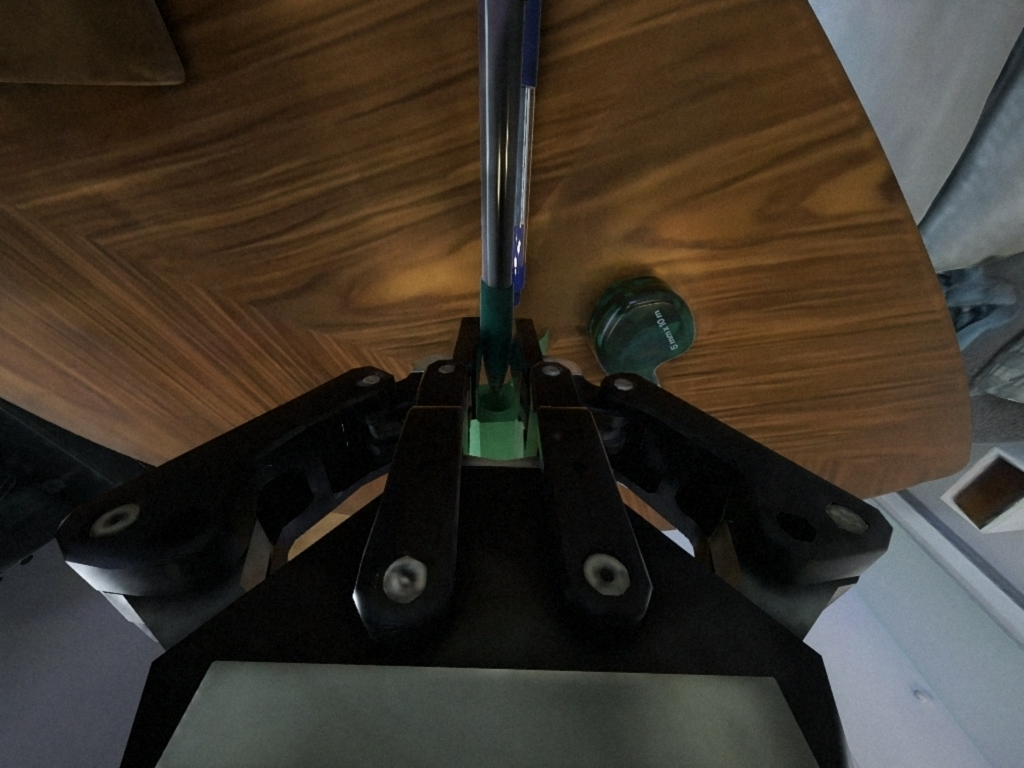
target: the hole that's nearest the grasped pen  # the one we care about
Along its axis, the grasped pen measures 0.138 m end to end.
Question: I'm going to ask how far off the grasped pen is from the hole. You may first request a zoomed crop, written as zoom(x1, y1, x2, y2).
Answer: zoom(400, 280, 550, 430)
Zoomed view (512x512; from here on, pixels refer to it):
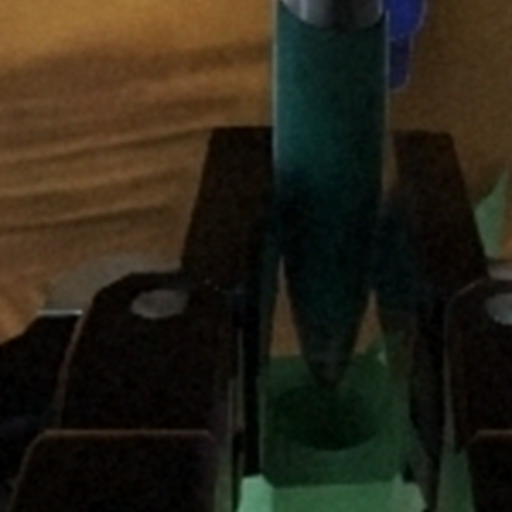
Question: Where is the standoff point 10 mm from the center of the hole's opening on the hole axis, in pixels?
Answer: [325, 351]
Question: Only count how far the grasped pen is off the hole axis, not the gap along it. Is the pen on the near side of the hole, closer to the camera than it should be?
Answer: No
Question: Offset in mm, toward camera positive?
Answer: -4.6 mm
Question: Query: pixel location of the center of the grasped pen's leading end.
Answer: [325, 382]
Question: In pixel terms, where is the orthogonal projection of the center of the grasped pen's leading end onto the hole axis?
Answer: [325, 406]
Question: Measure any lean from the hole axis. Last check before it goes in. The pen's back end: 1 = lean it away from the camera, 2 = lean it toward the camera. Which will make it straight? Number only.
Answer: 1
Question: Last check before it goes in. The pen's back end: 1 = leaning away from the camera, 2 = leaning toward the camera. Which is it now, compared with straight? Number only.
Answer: 2
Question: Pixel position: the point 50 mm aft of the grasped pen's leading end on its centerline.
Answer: [335, 19]
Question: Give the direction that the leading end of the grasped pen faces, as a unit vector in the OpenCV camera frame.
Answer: [-0.05, 0.69, 0.72]
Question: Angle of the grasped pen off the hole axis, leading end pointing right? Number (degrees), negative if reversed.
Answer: -1
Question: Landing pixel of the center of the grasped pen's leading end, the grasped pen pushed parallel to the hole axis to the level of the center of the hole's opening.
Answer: [325, 390]
